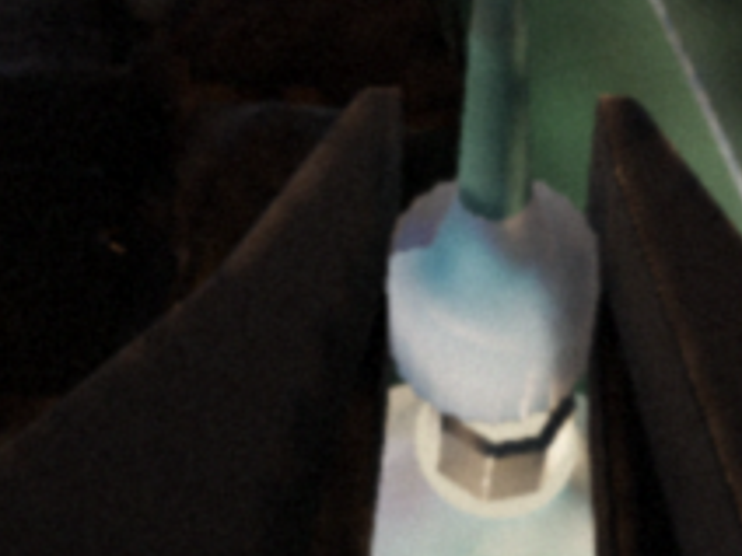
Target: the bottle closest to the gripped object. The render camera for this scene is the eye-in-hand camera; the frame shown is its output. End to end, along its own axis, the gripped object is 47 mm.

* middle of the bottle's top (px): (503, 390)
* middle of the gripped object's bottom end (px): (491, 329)
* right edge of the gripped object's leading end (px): (596, 342)
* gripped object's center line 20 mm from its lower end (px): (494, 175)
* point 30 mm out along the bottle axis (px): (536, 175)
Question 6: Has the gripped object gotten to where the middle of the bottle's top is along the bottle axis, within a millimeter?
no
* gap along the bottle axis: 12 mm
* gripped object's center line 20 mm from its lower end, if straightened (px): (512, 173)
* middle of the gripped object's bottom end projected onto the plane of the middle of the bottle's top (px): (480, 408)
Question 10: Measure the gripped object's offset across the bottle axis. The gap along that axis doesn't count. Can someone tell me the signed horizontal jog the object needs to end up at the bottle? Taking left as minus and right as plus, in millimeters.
+2 mm
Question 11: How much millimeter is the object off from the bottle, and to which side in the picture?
2 mm to the left
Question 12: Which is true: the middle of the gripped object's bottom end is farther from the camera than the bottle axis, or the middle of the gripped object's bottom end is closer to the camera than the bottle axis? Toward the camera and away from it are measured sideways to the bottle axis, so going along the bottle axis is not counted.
closer
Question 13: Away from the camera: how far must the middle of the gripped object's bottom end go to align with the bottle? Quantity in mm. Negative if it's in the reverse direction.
2
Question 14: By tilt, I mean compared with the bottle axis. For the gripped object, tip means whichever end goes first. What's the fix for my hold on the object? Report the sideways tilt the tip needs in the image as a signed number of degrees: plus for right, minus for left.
-3.4°
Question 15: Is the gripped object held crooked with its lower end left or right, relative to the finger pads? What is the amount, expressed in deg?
1.3° right
